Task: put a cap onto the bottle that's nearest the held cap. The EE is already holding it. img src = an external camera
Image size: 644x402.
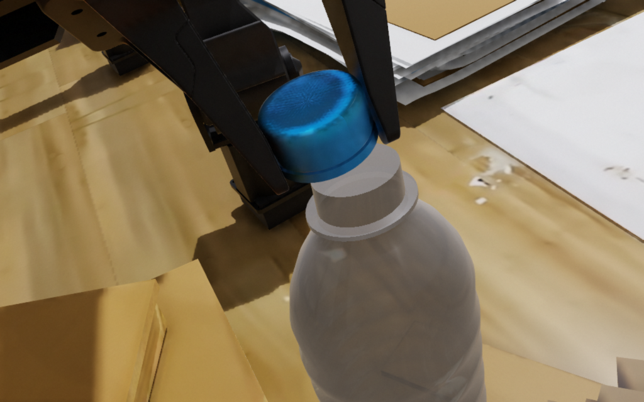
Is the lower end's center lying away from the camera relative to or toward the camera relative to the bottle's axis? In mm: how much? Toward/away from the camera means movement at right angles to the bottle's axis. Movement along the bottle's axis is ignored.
Away, 10.3 mm
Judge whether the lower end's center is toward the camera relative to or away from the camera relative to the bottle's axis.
Away
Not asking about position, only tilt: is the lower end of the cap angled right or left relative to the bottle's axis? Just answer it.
Right
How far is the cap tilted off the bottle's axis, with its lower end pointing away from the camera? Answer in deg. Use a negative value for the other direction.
6
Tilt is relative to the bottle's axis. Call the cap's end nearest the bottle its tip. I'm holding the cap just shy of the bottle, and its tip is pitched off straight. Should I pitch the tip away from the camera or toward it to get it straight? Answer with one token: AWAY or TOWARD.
TOWARD
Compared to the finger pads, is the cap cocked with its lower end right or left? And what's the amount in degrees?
Right, 1 degree
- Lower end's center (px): (325, 144)
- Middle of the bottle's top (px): (354, 168)
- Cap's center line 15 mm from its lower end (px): (308, 104)
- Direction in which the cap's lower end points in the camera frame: [0.31, 0.69, 0.65]
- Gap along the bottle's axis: 4.1 mm
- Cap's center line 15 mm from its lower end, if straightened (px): (311, 100)
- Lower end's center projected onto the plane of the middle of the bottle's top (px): (328, 156)
